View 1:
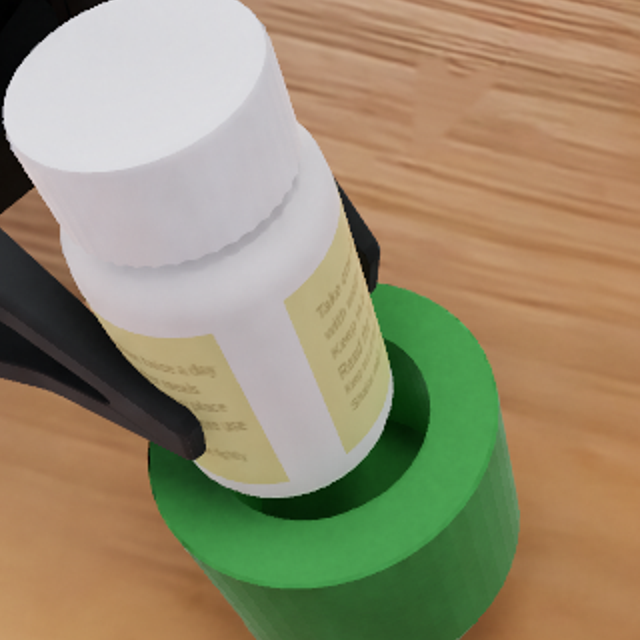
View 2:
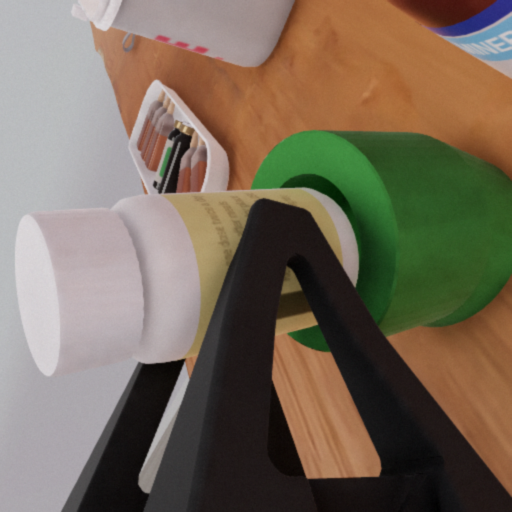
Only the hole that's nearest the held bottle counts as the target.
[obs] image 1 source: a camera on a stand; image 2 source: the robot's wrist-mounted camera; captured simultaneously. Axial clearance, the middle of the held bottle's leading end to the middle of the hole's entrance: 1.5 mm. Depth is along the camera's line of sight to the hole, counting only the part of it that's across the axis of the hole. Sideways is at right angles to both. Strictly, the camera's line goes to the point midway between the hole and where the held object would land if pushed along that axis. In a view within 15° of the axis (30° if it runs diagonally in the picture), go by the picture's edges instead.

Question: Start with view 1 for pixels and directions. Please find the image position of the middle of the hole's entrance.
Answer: [318, 418]

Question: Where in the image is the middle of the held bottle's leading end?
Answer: [290, 410]

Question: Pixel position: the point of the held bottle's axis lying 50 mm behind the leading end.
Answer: [200, 216]

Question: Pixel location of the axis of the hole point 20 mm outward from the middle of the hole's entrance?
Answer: [287, 352]

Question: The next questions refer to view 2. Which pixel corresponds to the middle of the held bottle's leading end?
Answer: [314, 255]

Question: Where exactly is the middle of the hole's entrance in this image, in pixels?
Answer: [308, 243]

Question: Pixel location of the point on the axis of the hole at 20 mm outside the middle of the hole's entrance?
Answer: [252, 252]

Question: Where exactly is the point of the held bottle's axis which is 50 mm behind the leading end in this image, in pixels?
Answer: [149, 278]

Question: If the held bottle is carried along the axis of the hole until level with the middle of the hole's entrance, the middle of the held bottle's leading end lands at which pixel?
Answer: [317, 254]

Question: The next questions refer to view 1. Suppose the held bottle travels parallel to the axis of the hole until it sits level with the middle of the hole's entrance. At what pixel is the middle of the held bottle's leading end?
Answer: [293, 414]

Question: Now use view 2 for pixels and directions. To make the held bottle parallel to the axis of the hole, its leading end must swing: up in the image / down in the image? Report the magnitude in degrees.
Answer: up, 1 degree

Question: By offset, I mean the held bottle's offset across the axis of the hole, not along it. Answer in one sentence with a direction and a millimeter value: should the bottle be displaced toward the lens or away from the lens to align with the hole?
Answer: It should be displaced 3.3 mm away from the lens.

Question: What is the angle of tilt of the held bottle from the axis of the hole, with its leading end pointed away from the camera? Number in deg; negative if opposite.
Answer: -1
